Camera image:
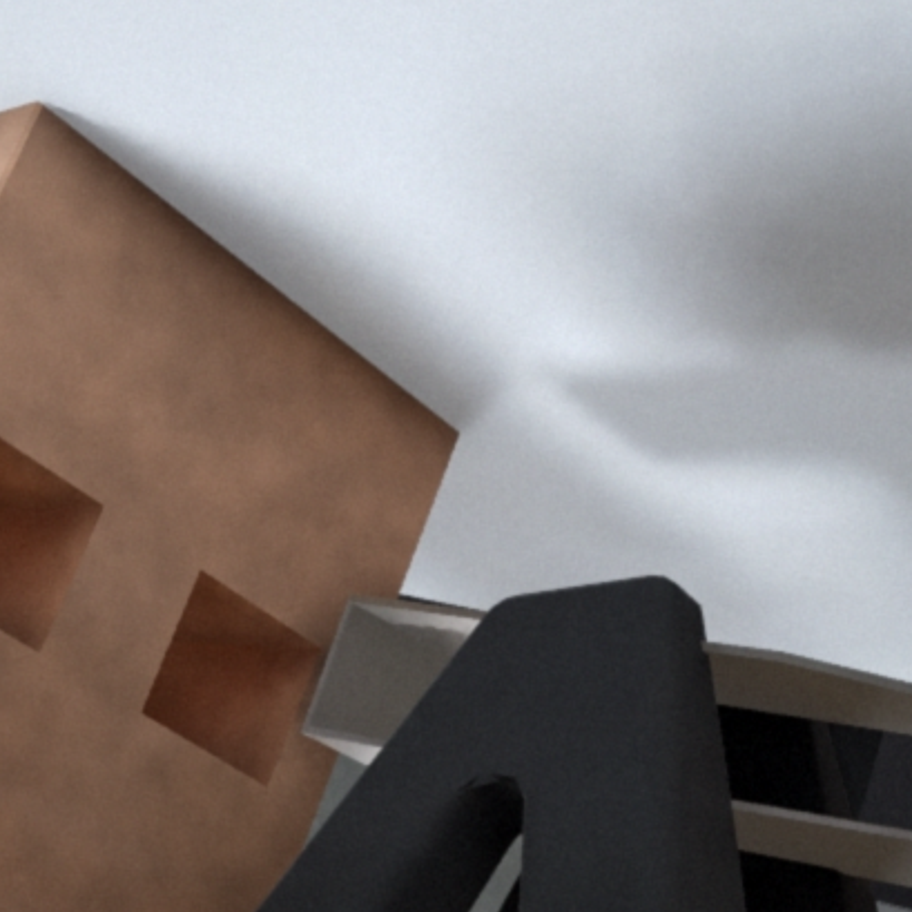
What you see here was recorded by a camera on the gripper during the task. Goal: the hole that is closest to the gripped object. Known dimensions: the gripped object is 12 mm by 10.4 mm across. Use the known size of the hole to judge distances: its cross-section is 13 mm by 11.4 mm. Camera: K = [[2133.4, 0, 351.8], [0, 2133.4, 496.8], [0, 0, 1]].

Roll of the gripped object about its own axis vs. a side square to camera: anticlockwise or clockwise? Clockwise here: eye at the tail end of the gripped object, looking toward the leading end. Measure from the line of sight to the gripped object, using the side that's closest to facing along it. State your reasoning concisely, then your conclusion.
Across its leading end, its midline runs from [358, 761] to [407, 625]
Square to the camera, that would run from [371, 765] to [395, 620]
So it's rolled about 14° clockwise
Answer: clockwise
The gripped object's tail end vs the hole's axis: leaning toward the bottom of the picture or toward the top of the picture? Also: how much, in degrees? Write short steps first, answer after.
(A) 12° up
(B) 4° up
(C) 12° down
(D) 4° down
Leading end at [383, 692]
30 mm back along its center line: [704, 747]
If it were straight, that would be at [718, 715]
The difference has a component of 32.5 px toward the bottom of the picture
At about 16.61 px/mm, that's 32.5 / 16.61 = 2.0 mm
Its tail end leans asin(2.0 / 30) = 4° that way, so its leading end points toward the top of the picture
Answer: D
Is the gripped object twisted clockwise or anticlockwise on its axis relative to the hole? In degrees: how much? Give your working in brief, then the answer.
Across its leading end, its midline runs from [358, 761] to [407, 625]
Matched to the hole, that would run from [354, 759] to [411, 627]
So it's rolled about 5° anticlockwise
Answer: anticlockwise, 5°
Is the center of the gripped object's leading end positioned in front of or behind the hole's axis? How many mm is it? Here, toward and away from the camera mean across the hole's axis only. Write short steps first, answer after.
Leading end at [383, 692], hole at [234, 679]
Gap along the axis ≈ 10.4 mm
Pushed straight in, it lands at [288, 686]
Its miss has a component of 55.0 px away from the viewer
Scale that way ≈ 10.43 px/mm
Offset = 55.0 / 10.43 = 5.3 mm
Answer: behind, 5.3 mm
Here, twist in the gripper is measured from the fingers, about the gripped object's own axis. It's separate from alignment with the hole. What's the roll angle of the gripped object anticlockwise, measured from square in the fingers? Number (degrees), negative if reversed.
7
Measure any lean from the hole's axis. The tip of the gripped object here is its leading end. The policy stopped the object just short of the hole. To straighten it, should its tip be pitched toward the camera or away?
Its tip should be pitched toward the camera.
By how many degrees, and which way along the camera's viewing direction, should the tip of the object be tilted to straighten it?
2° toward the camera
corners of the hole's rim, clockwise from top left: [200, 569], [321, 648], [267, 787], [140, 712]
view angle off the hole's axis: 39°
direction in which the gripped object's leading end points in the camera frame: [-0.63, -0.04, 0.77]
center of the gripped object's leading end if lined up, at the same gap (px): [328, 685]
